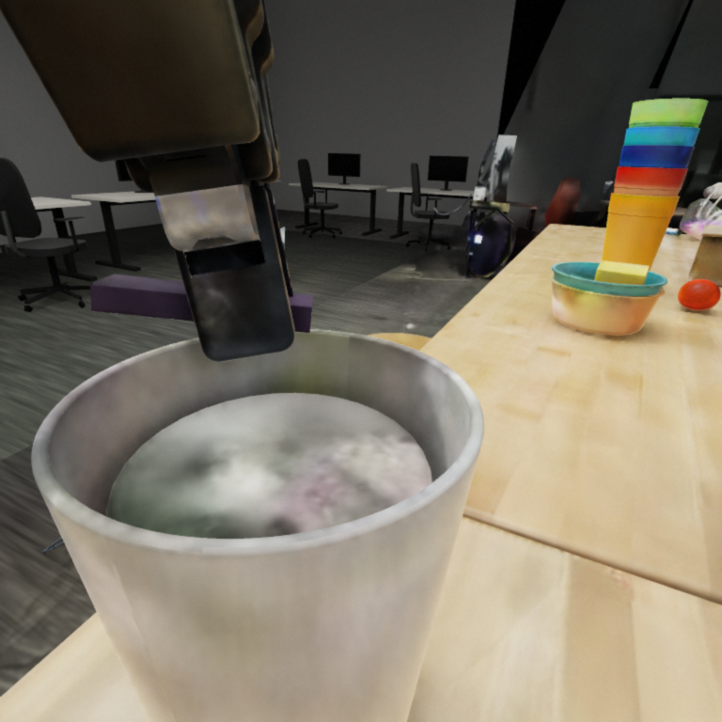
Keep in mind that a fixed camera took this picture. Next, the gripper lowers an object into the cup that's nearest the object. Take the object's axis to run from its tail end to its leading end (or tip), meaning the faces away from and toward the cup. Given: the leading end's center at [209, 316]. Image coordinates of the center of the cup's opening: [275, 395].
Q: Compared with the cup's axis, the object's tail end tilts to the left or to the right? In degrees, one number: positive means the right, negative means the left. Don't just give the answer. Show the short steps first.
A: Leading end at [209, 316]
10 mm back along its center line: [210, 278]
If it were straight, that would be at [205, 279]
The difference has a component of 4.6 px to the right
At about 4.07 px/mm, that's 4.6 / 4.07 = 1.1 mm
Its tail end leans asin(1.1 / 10) = 6° that way, so its leading end points to the left
Answer: +6
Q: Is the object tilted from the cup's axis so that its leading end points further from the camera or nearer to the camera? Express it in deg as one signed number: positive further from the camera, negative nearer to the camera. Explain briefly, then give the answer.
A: Leading end at [209, 316]
10 mm back along its center line: [210, 278]
If it were straight, that would be at [205, 279]
The difference has a component of 0.5 px further from the camera
At about 0.93 px/mm, that's 0.5 / 0.93 = 0.5 mm
Its tail end leans asin(0.5 / 10) = 3° that way, so its leading end points nearer to the camera
Answer: -3
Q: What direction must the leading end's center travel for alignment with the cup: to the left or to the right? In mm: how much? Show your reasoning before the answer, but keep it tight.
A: Leading end at [209, 316], cup at [275, 395]
Gap along the axis ≈ 15.1 mm
Pushed straight in, it lands at [215, 367]
Its miss has a component of 57.3 px to the left
Scale that way ≈ 3.91 px/mm
Offset = 57.3 / 3.91 = 14.7 mm
Answer: right, 14.7 mm
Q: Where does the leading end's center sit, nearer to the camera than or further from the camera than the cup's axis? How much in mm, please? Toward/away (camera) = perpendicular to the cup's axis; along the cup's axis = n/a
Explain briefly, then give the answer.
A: Leading end at [209, 316], cup at [275, 395]
Gap along the axis ≈ 15.1 mm
Pushed straight in, it lands at [215, 367]
Its miss has a component of 33.4 px further from the camera
Scale that way ≈ 1.66 px/mm
Offset = 33.4 / 1.66 = 20.1 mm
Answer: further, 20.1 mm
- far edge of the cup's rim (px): [261, 330]
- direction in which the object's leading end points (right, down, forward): [-0.12, 0.94, 0.33]
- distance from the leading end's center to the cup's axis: 24.9 mm
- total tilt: 7°
